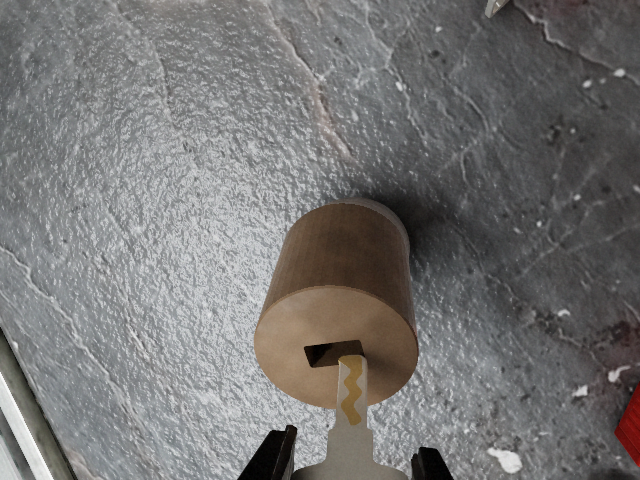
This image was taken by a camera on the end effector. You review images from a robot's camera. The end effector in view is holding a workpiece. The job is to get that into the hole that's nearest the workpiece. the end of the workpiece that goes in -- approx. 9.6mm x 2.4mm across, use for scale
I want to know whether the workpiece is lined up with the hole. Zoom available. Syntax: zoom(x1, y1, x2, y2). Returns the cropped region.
zoom(250, 320, 410, 480)
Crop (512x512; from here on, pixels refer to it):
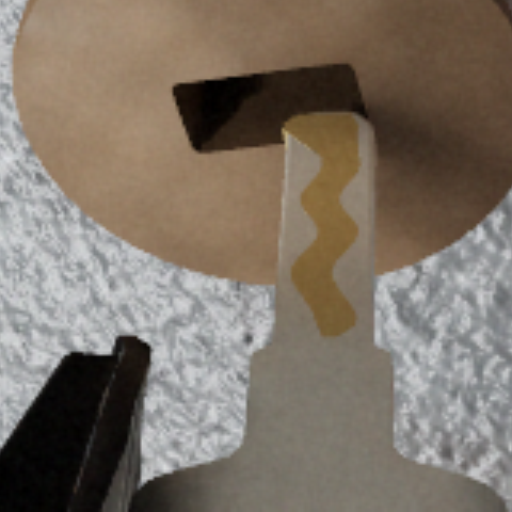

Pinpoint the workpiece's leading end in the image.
[329, 120]

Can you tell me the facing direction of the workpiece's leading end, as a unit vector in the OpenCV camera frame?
[0.09, -0.50, 0.86]

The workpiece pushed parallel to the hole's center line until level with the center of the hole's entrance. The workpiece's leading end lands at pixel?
[329, 111]

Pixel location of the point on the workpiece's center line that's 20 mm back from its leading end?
[320, 325]

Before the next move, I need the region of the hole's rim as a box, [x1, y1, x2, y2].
[168, 61, 372, 154]

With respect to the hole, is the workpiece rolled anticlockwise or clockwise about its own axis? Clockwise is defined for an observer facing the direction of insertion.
clockwise

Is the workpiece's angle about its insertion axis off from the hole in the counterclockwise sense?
No.

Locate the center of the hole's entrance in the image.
[270, 109]

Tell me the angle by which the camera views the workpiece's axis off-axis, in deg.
44

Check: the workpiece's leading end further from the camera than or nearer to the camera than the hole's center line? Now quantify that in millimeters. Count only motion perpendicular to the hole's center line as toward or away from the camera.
0.3 mm nearer

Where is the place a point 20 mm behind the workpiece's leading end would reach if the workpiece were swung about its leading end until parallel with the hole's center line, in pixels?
[318, 325]

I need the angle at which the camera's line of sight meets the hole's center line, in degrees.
44

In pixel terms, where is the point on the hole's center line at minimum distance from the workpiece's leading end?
[270, 117]
